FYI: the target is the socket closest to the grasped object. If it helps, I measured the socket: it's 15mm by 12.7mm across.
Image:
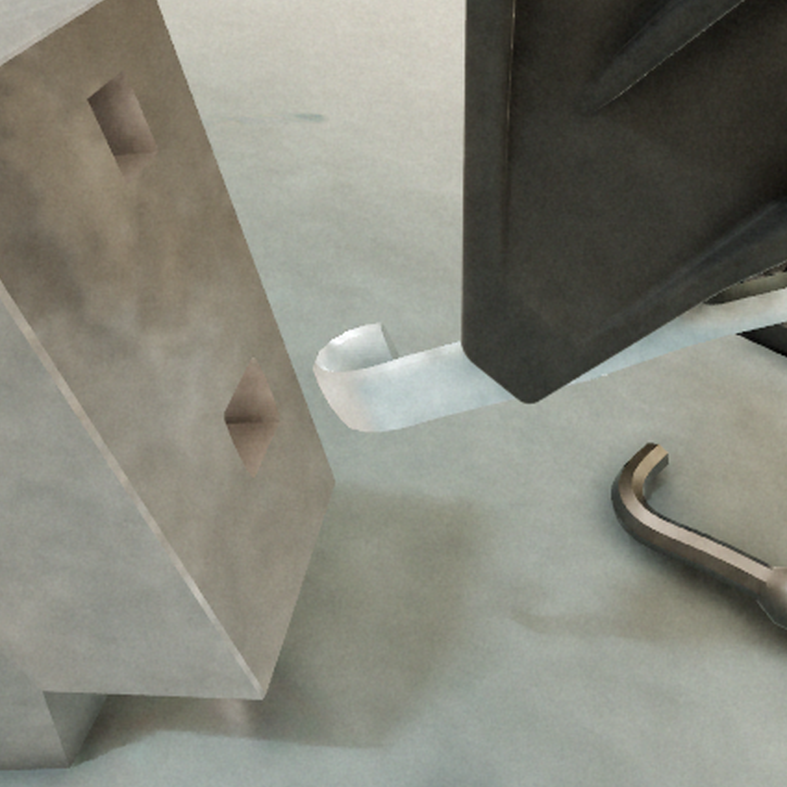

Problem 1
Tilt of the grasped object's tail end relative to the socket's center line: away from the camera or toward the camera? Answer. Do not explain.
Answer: Toward
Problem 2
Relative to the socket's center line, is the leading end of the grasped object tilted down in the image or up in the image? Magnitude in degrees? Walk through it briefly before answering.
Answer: Leading end at (326, 389)
50 mm back along its center line: (688, 298)
If it were straight, that would be at (694, 374)
The difference has a component of 74.9 px up in the image
At about 8.0 px/mm, that's 74.9 / 8.0 = 9.4 mm
Its tail end leans asin(9.4 / 50) = 11° that way, so its leading end points down in the image
=> 11 degrees down
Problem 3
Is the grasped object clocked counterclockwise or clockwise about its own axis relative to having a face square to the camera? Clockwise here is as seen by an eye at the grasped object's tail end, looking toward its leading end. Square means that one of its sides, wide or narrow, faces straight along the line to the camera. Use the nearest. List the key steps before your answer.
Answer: Across its leading end, its midline runs from (310, 359) to (342, 417)
Square to the camera, that would run from (316, 352) to (336, 425)
So it's rolled about 33° counterclockwise
=> Counterclockwise
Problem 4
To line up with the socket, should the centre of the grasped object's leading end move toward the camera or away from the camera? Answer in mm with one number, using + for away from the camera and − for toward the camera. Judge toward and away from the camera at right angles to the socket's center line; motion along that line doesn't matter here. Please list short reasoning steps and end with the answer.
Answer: Leading end at (326, 389), socket at (253, 417)
Gap along the axis ≈ 12.7 mm
Pushed straight in, it lands at (243, 392)
Its miss has a component of 9.0 px toward the camera
Scale that way ≈ 3.12 px/mm
Offset = 9.0 / 3.12 = 2.9 mm
=> 2.9
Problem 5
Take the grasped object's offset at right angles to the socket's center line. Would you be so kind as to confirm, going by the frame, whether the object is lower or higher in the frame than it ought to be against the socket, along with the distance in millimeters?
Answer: Higher, 3.6 mm
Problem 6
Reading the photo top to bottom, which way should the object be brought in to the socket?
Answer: Toward the bottom
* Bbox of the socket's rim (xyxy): [221, 352, 281, 483]
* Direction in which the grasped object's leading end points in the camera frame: [-0.95, 0.19, 0.25]
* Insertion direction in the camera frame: [-0.98, 0.01, 0.18]
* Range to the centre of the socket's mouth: 11.8 cm
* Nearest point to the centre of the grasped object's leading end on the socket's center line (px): (335, 414)
